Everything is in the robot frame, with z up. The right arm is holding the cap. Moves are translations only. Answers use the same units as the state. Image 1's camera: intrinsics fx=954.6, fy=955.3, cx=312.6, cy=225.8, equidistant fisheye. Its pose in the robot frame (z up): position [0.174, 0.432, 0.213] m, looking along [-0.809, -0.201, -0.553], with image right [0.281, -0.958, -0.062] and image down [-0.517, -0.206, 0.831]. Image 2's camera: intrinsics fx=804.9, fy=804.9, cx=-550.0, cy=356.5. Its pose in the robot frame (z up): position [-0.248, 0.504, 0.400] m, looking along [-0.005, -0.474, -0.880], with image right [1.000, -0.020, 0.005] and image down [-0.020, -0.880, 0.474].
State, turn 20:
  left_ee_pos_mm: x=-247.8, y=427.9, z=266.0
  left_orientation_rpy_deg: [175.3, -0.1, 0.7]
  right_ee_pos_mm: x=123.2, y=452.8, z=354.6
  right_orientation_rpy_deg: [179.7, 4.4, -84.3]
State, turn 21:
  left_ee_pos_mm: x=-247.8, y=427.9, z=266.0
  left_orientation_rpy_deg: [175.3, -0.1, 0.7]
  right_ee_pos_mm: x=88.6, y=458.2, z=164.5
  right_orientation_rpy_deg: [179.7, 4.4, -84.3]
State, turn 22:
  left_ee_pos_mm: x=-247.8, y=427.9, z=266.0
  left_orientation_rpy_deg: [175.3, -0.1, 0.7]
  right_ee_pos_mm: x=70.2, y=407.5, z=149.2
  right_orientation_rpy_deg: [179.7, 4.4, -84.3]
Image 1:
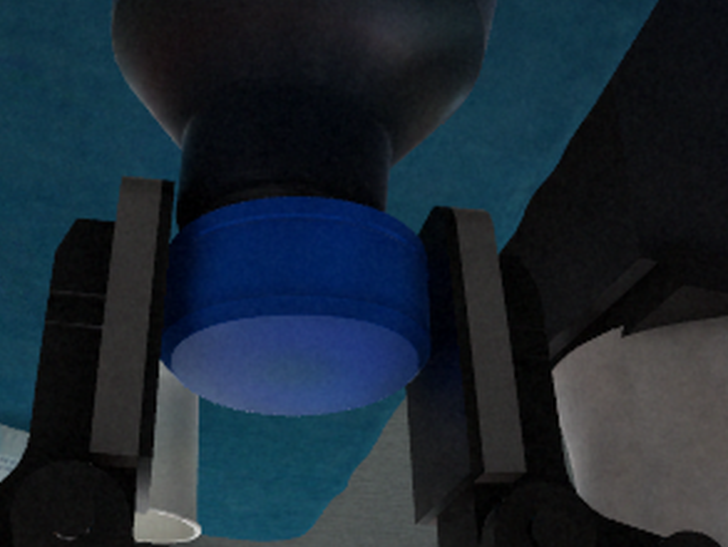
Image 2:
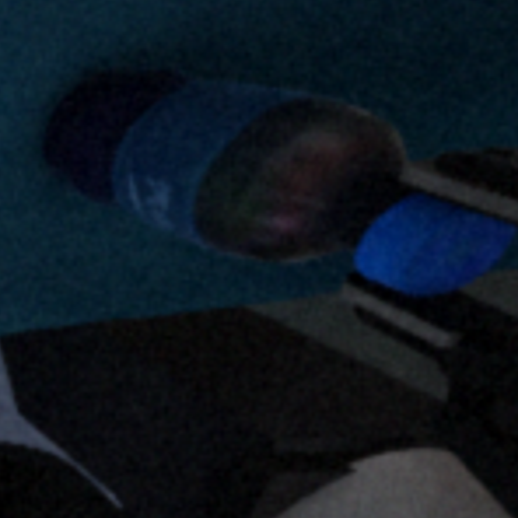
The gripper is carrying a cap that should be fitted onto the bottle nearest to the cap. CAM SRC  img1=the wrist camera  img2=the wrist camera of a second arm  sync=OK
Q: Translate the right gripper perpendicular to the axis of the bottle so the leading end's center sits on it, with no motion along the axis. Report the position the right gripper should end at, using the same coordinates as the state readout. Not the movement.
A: x=71.2, y=410.5, z=149.2
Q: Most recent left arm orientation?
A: [175.3, -0.1, 0.7]
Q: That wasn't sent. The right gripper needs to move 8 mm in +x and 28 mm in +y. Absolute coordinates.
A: x=78.2, y=435.5, z=149.2
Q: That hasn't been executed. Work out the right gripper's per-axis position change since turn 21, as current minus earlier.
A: x=-18.4, y=-50.7, z=-15.3
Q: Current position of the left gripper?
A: x=-247.8, y=427.9, z=266.0
